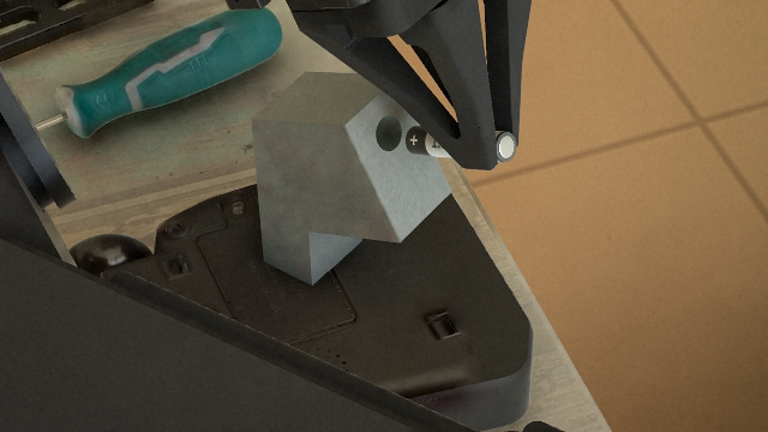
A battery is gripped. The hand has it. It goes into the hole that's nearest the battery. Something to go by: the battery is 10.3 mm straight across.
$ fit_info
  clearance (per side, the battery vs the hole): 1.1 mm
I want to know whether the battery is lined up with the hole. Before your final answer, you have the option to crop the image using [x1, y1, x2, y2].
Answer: [340, 70, 460, 190]
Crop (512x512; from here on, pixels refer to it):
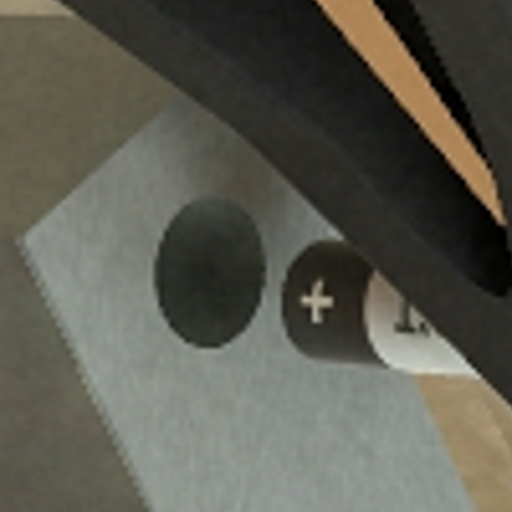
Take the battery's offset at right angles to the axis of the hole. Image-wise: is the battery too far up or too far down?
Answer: Too far down
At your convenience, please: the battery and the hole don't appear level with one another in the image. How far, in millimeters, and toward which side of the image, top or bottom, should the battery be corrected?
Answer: Toward the top, 1.6 mm
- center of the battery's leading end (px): (311, 299)
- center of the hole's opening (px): (210, 272)
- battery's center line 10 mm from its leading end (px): (399, 306)
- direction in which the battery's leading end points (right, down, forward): [-0.70, -0.08, 0.71]
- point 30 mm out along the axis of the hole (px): (470, 290)
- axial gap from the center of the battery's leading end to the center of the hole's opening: 10.0 mm
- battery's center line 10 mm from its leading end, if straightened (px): (398, 305)
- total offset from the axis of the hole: 2.6 mm
